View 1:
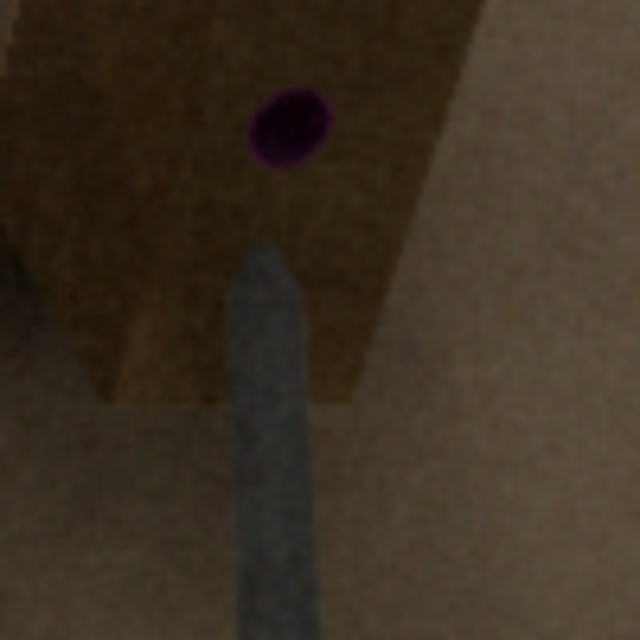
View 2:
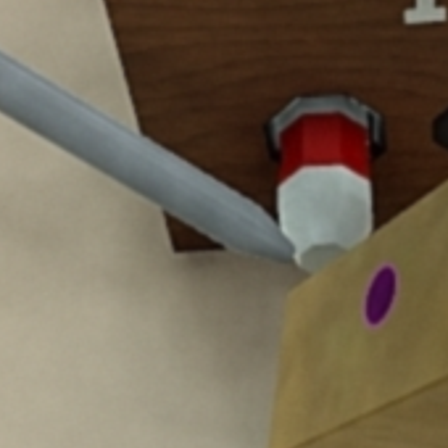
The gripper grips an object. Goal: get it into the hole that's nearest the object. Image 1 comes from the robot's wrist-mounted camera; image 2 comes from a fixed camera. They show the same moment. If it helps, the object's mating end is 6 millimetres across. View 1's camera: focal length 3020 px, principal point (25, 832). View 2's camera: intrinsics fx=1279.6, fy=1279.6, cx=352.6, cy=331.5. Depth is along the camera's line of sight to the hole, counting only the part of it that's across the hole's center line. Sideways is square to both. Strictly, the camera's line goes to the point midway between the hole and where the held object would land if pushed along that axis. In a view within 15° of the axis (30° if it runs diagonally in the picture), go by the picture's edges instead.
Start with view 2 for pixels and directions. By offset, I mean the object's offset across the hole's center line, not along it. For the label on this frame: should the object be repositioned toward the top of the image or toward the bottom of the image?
Bottom
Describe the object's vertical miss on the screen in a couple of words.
Too far up
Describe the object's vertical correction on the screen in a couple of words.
Move it down
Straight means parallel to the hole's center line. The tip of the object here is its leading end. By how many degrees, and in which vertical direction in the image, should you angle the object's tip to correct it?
14° up
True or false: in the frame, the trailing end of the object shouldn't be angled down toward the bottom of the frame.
False
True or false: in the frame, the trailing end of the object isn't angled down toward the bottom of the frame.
True
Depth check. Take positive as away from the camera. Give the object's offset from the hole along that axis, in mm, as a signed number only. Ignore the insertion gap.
+7
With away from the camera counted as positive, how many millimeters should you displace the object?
-7 mm
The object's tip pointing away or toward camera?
toward
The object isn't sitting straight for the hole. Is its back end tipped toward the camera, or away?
Away
